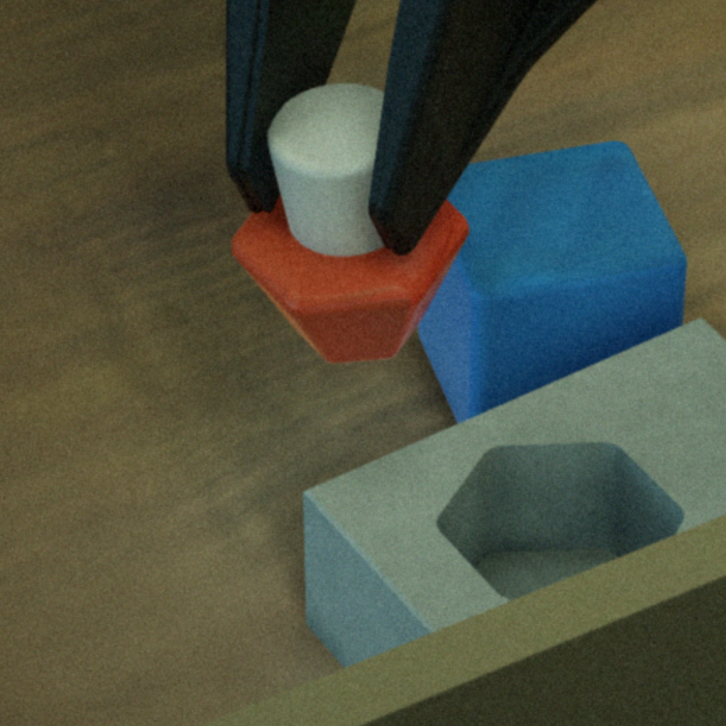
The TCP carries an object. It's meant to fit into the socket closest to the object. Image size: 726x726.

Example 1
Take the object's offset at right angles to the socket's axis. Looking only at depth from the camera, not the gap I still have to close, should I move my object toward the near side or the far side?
Toward the near side.
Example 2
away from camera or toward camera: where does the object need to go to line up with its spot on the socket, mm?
toward camera, 8.0 mm
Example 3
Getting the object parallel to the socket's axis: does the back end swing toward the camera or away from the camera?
away
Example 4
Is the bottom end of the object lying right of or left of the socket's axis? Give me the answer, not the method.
left
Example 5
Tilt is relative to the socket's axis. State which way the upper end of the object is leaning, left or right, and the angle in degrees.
Left, 4 degrees
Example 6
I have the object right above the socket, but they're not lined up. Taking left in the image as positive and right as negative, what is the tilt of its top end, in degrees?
4°
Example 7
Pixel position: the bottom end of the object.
(359, 325)
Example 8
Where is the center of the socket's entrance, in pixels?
(560, 519)
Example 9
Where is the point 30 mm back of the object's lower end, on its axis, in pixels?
(340, 138)
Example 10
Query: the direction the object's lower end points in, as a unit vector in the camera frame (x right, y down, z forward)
[0.05, 0.74, 0.67]
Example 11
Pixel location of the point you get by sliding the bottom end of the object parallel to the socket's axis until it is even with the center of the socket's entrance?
(360, 472)
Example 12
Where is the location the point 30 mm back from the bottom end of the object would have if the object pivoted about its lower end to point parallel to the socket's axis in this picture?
(357, 134)
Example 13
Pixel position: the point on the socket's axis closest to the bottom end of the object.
(566, 371)
